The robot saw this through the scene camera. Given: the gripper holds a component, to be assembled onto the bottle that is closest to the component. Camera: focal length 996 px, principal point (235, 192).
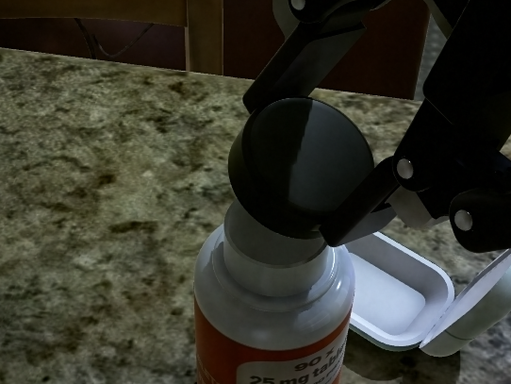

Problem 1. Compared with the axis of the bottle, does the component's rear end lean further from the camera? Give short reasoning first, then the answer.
Bottom at (292, 178)
10 mm back along its center line: (305, 160)
If it were straight, that would be at (294, 154)
The difference has a component of 3.9 px nearer to the camera
At about 2.59 px/mm, that's 3.9 / 2.59 = 1.5 mm
Its rear end leans asin(1.5 / 10) = 9° that way, so its bottom points further from the camera
Final answer: no
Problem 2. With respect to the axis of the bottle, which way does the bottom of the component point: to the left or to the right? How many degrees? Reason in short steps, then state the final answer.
Bottom at (292, 178)
10 mm back along its center line: (305, 160)
If it were straight, that would be at (294, 154)
The difference has a component of 11.9 px to the right
At about 3.56 px/mm, that's 11.9 / 3.56 = 3.3 mm
Its rear end leans asin(3.3 / 10) = 19° that way, so its bottom points to the left
Final answer: left, 19 degrees
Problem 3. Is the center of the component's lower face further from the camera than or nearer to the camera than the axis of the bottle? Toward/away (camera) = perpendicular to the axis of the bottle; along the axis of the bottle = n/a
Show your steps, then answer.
Bottom at (292, 178), bottle at (277, 225)
Gap along the axis ≈ 11.9 mm
Pushed straight on, it lands at (290, 204)
Its miss has a component of 21.4 px further from the camera
Scale that way ≈ 2.6 px/mm
Offset = 21.4 / 2.6 = 8.2 mm
Final answer: further
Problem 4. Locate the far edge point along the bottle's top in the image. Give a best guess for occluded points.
(280, 184)
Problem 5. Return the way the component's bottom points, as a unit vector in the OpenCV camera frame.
[-0.33, 0.47, 0.82]
